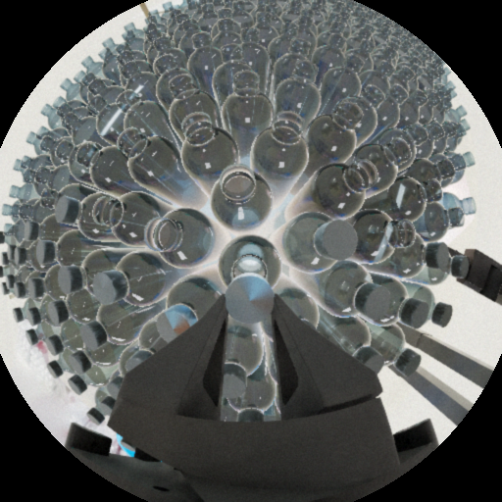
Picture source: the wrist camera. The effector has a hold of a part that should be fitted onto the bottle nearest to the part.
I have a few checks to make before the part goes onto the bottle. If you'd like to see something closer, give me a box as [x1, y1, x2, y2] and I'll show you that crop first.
[190, 250, 290, 350]
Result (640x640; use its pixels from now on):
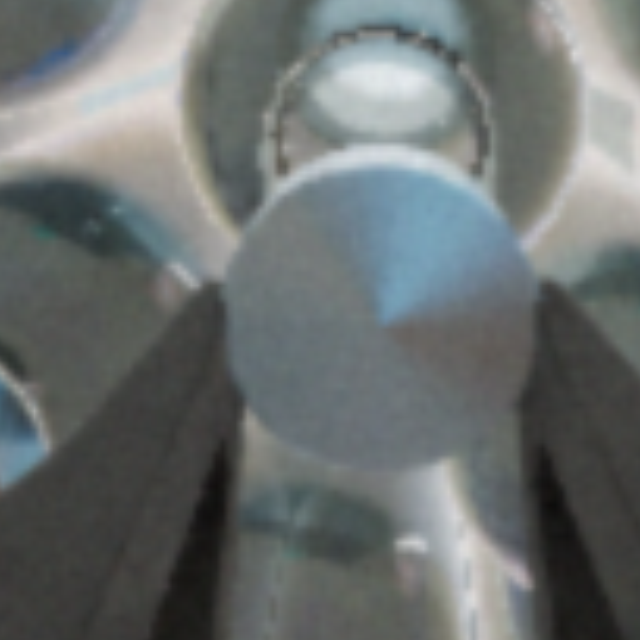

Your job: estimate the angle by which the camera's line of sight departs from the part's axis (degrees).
13

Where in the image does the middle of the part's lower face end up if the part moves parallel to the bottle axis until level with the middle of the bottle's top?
[380, 272]

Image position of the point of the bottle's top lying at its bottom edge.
[378, 278]

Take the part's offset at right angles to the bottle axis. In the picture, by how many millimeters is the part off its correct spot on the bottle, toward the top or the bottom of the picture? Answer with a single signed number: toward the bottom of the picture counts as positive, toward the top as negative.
+11.7 mm

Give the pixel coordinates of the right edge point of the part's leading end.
[520, 282]

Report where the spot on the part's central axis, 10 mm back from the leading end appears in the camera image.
[380, 307]

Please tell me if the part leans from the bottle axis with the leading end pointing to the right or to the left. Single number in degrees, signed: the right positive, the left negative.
-1

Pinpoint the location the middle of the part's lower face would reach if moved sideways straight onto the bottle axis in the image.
[378, 167]

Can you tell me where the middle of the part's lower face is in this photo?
[380, 283]

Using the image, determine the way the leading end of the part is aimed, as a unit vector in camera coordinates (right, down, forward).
[-0.01, 0.01, 1.00]

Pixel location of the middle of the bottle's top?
[378, 161]
